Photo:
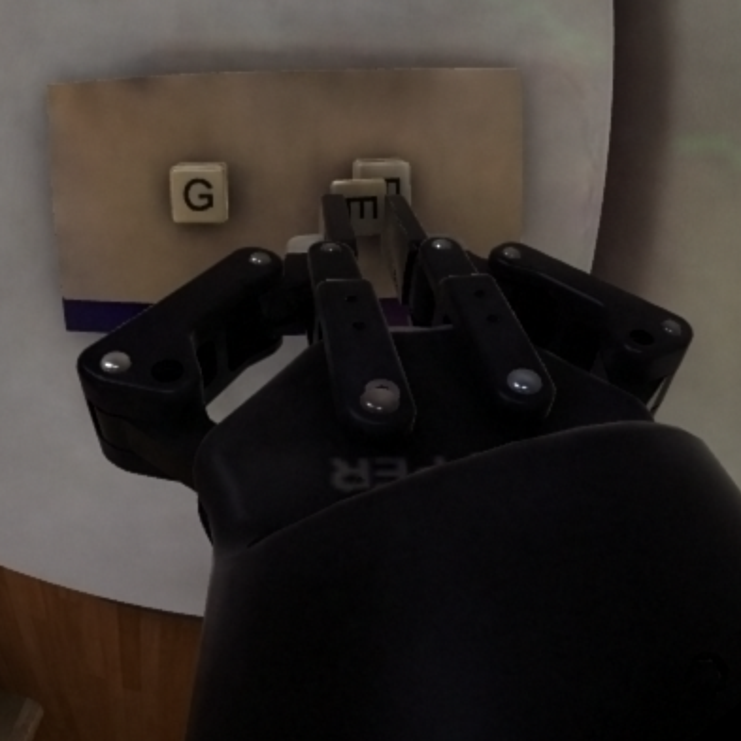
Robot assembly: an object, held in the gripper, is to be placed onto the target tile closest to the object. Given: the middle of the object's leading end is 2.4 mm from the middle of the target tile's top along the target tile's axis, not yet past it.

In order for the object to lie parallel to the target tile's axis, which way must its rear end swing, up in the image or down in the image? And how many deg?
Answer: Can't tell exactly from this view: probably between 11 deg up and 21 deg down. A closer look or another angle would help.
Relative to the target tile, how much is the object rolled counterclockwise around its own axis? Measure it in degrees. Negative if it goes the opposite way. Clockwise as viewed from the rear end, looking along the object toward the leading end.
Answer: 1
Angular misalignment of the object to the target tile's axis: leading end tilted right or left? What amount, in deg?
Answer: Unclear from this view: probably between 14 deg left and 19 deg right. A closer look or another angle would help.
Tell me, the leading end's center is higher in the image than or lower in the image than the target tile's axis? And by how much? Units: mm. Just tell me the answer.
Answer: lower, 6 mm
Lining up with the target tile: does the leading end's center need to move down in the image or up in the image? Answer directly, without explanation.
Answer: up
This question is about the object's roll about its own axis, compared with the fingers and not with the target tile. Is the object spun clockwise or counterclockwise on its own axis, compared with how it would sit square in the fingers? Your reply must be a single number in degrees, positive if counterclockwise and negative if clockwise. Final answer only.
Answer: 3
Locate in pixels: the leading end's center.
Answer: [358, 206]
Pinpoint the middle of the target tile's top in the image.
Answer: [385, 189]
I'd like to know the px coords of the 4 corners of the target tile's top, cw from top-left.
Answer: [358, 163], [410, 161], [411, 214], [359, 217]
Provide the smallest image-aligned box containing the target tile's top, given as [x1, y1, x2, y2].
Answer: [358, 161, 411, 217]
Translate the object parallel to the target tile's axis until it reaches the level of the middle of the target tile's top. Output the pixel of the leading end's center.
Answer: [357, 205]
